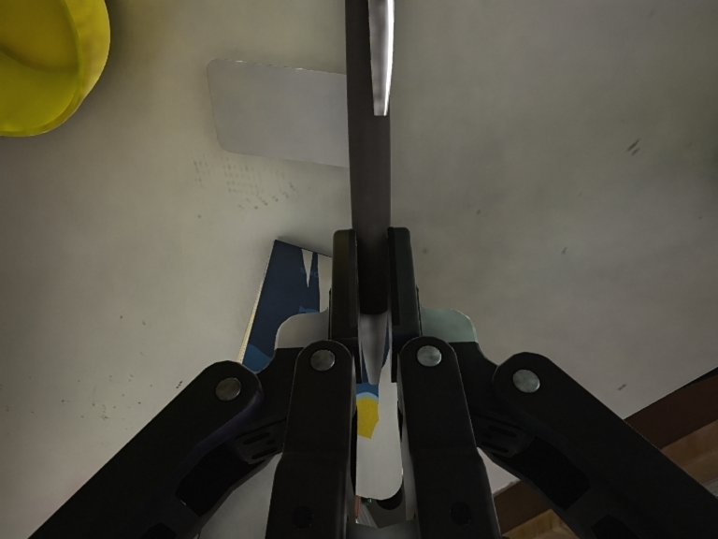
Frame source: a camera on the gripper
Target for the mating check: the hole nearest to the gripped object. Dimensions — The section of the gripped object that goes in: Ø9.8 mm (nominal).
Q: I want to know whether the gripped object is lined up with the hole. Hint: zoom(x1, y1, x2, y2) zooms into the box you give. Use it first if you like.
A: zoom(160, 129, 570, 539)
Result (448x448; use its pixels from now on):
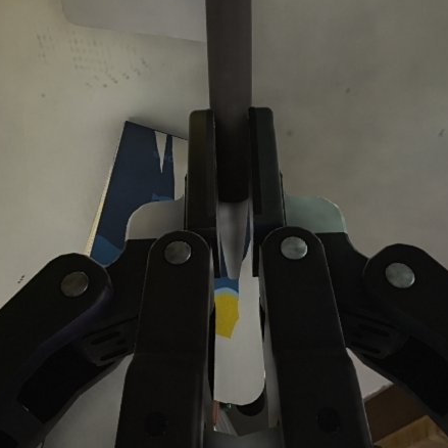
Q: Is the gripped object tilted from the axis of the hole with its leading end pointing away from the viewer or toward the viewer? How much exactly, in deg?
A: 23° toward
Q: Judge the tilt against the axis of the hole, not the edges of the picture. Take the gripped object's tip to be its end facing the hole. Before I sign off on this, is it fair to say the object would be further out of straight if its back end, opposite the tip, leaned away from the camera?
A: Yes
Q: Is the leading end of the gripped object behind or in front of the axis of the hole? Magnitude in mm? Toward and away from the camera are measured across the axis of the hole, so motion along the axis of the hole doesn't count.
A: 3.9 mm in front
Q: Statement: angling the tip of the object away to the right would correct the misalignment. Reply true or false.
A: false
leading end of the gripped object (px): (233, 277)
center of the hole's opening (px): (249, 399)
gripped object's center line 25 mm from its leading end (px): (231, 195)
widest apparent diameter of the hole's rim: 32 px
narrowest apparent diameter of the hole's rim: 30 px
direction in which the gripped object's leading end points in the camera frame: [0.03, 0.95, 0.30]
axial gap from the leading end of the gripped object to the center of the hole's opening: 89.3 mm
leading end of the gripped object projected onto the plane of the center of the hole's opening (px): (232, 408)
